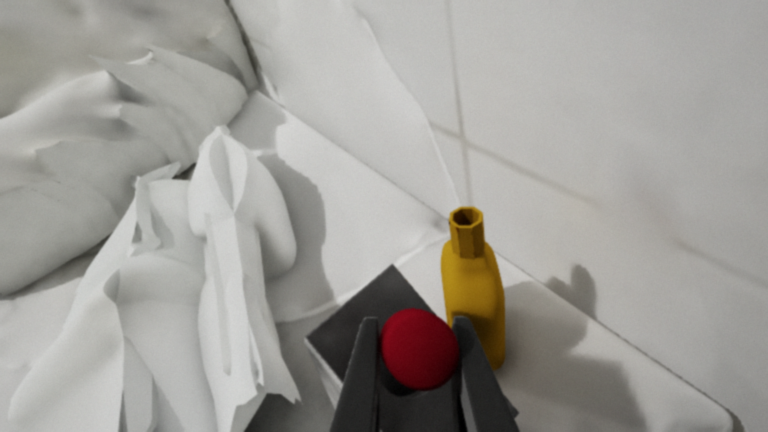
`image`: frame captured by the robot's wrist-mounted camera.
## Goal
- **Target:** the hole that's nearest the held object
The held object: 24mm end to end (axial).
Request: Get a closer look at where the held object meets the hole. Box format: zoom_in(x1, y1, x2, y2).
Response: zoom_in(300, 250, 480, 430)
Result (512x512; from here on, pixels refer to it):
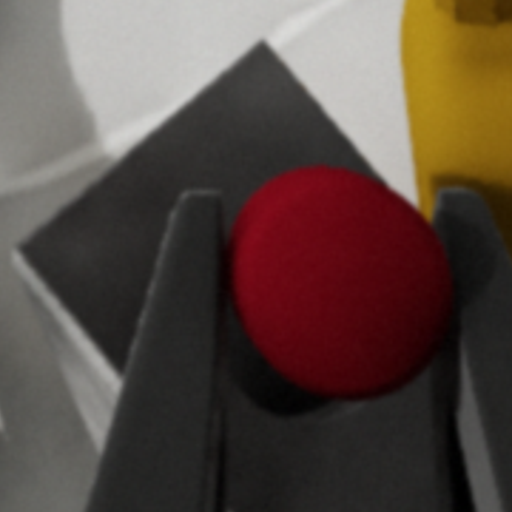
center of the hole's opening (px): (303, 325)
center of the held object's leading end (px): (327, 272)
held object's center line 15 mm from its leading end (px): (352, 283)
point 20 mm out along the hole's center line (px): (347, 324)
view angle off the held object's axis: 8 degrees
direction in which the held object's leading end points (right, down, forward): [-0.07, 0.19, 0.98]
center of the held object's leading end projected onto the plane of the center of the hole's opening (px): (269, 282)
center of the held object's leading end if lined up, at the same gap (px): (369, 324)

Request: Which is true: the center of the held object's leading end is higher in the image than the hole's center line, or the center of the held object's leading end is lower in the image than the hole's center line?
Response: higher

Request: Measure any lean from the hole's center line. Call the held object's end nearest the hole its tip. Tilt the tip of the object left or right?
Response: Left

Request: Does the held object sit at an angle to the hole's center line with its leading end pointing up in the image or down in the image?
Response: up
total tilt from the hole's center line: 7 degrees
